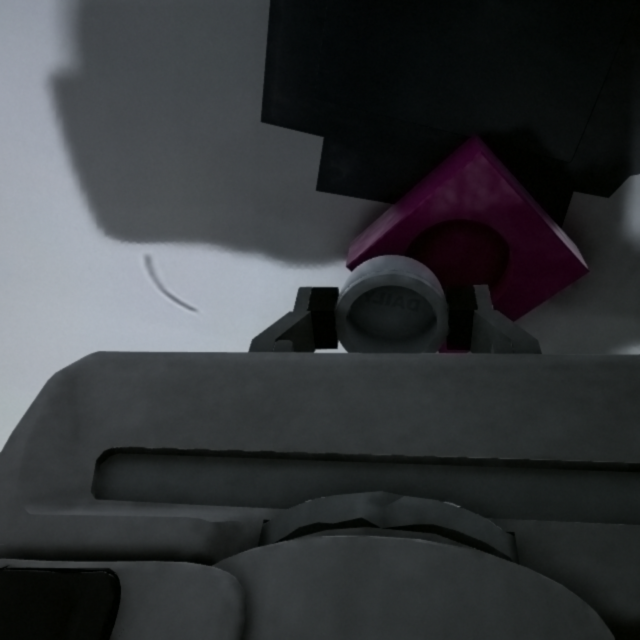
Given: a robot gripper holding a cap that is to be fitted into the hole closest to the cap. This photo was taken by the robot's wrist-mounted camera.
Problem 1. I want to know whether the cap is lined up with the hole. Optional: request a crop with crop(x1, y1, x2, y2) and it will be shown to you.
crop(240, 60, 620, 440)
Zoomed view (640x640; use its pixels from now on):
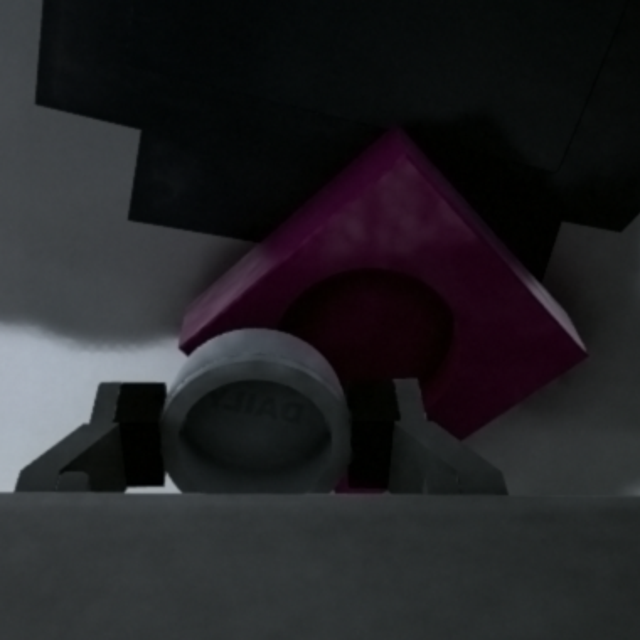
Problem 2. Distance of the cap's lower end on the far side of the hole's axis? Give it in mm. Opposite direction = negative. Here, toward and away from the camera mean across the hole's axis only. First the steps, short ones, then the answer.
Leading end at [255, 401], hole at [364, 354]
Gap along the axis ≈ 14.9 mm
Pushed straight in, it lands at [257, 368]
Its miss has a component of 9.9 px to the far side
Scale that way ≈ 3.74 px/mm
Offset = 9.9 / 3.74 = 2.6 mm
Answer: 2.6
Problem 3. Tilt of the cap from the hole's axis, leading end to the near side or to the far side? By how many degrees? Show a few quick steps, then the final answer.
Leading end at [255, 401]
10 mm back along its center line: [254, 424]
If it were straight, that would be at [253, 424]
The difference has a component of 0.5 px to the near side
At about 3.91 px/mm, that's 0.5 / 3.91 = 0.1 mm
Its tail end leans asin(0.1 / 10) = 1° that way, so its leading end points to the far side
Answer: Far side, 1°
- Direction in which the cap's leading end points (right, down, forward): [0.12, -0.53, 0.84]
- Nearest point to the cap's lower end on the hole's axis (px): [368, 386]
